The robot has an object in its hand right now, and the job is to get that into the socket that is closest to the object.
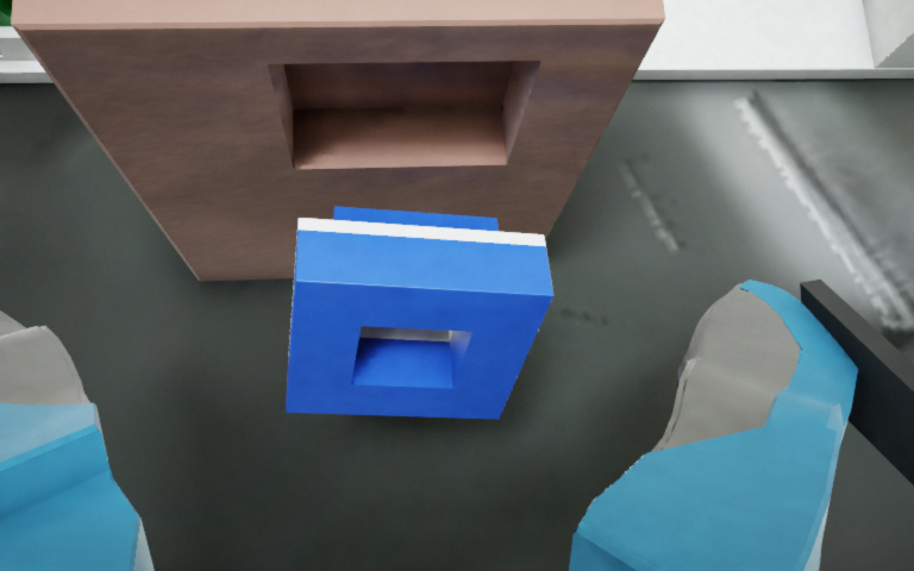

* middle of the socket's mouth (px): (403, 121)
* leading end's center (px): (405, 262)
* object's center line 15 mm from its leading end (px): (408, 323)
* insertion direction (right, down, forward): [-0.05, -0.96, 0.26]
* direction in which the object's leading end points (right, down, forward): [-0.06, -0.80, 0.60]
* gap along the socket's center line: 22.0 mm
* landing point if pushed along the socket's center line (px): (401, 160)
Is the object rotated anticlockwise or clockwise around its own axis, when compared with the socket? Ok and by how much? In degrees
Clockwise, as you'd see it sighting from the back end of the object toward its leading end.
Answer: 7° clockwise
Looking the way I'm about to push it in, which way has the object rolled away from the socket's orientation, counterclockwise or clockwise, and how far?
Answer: Clockwise, 7°.
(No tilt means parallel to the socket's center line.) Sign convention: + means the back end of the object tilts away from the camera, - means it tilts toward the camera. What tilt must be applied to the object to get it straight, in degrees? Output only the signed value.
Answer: +22
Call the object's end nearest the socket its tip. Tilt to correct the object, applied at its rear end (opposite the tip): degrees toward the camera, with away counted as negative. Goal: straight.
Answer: -22°
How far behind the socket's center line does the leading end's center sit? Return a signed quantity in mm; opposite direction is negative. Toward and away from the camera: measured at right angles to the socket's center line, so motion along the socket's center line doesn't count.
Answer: +18.6
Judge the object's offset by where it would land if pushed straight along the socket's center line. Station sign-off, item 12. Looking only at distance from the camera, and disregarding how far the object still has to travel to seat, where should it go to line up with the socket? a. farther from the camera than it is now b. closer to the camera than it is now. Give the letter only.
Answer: b
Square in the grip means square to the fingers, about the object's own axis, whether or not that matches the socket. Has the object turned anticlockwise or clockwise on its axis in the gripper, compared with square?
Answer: clockwise
